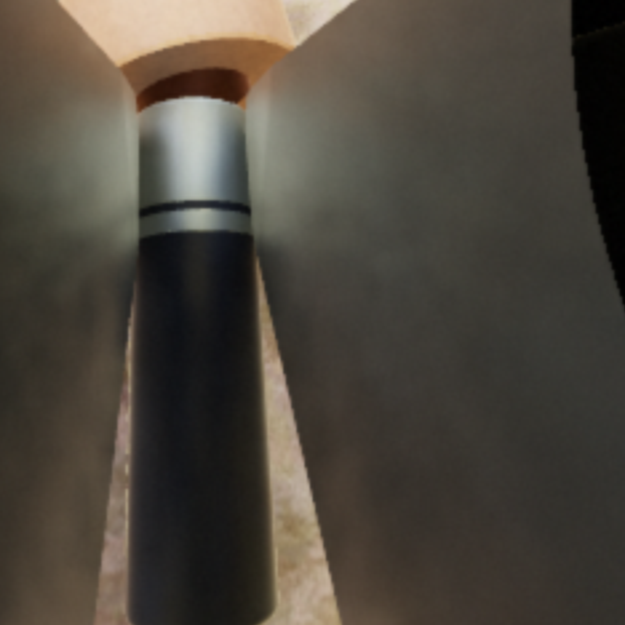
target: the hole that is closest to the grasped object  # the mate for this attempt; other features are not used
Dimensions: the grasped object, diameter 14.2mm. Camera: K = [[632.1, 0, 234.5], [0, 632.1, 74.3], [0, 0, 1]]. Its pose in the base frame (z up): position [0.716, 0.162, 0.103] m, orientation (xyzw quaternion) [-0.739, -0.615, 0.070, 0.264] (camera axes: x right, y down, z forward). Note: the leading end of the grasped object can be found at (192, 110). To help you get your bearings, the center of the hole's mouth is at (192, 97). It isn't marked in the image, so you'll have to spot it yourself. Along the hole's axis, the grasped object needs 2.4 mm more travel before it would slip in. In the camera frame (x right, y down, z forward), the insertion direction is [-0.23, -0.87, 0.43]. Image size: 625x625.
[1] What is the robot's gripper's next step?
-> Swing the grasped object's back end 11° right, pivoting on its leading end. Shift the grasped object 1.7 mm farther from the camera. Then slide it straight in.
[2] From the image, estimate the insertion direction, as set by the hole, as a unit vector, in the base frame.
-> [-1.00, 0.00, 0.00]
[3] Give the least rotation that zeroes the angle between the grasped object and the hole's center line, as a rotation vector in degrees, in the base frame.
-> [0, -3, 10]
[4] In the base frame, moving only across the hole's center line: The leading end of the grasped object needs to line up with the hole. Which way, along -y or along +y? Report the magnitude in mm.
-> 0.8 mm +y
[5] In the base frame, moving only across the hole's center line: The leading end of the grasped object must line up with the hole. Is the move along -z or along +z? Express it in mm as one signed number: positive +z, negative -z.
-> -1.5
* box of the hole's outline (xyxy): [132, 67, 250, 123]
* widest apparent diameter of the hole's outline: 121 px
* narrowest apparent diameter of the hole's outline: 50 px
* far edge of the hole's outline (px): (197, 119)
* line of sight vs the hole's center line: 66°
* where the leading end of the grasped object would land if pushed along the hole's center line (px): (188, 92)
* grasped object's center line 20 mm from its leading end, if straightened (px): (228, 271)
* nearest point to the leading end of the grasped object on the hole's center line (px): (196, 114)
